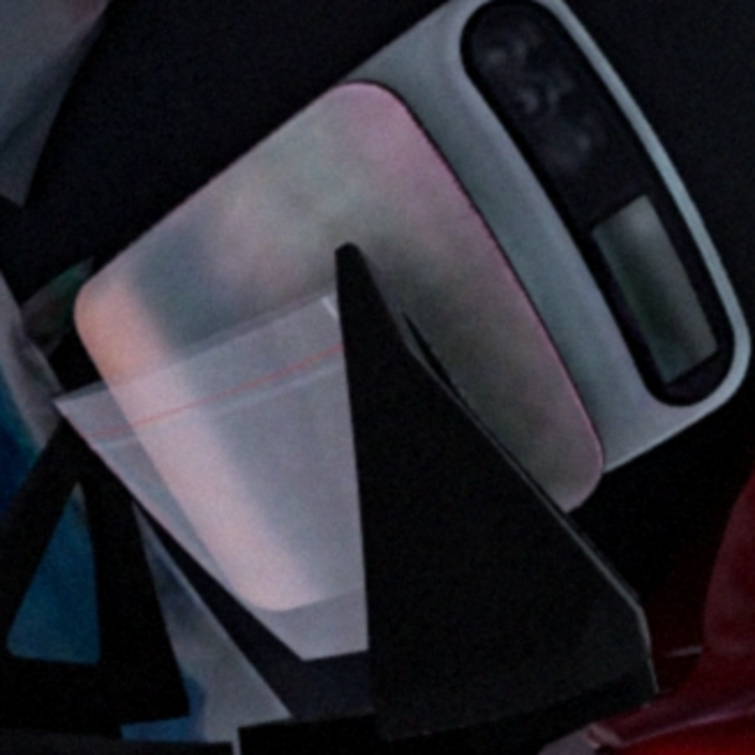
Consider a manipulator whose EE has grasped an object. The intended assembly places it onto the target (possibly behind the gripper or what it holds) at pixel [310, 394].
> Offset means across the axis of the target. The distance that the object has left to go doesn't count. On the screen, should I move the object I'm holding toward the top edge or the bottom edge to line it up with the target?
top
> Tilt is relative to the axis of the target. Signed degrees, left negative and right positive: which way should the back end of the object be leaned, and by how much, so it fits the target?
-9.6°
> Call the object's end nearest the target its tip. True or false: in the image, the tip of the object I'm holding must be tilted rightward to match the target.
True
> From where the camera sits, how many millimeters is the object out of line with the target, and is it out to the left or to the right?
12.7 mm, to the right
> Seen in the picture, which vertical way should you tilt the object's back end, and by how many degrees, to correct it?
Up, 13.0°
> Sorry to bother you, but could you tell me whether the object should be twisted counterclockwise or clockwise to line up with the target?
Counterclockwise
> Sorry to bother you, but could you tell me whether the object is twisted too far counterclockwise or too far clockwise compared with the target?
Clockwise
